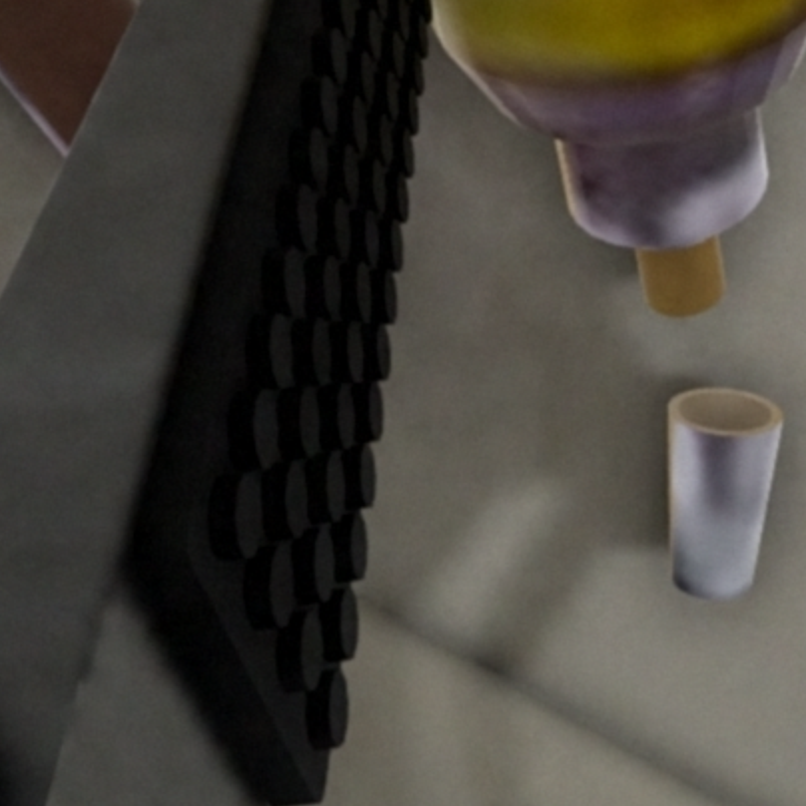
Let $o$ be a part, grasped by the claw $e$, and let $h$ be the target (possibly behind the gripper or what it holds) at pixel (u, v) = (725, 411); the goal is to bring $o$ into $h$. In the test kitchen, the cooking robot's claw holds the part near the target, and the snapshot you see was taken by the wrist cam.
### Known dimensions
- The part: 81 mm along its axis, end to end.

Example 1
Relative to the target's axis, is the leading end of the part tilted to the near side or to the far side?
Far side
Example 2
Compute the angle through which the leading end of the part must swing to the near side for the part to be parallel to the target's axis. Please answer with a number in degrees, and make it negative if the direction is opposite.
+22
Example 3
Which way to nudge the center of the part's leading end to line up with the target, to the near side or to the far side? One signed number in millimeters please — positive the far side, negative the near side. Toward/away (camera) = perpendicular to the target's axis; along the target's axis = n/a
+2.2
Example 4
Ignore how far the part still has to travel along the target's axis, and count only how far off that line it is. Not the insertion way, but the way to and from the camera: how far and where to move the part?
2.2 mm farther from the camera
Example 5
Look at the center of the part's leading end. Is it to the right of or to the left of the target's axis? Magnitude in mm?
Left, 4.6 mm
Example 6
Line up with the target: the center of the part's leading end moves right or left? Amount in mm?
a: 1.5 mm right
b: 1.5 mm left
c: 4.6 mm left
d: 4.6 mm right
d
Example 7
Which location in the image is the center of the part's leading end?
(684, 289)
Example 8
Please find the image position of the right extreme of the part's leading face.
(725, 287)
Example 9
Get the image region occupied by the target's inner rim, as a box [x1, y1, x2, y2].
[678, 392, 772, 431]
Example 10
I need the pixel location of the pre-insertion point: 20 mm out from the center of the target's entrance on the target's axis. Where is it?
(743, 201)
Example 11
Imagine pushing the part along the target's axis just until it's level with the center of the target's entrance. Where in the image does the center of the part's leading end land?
(674, 416)
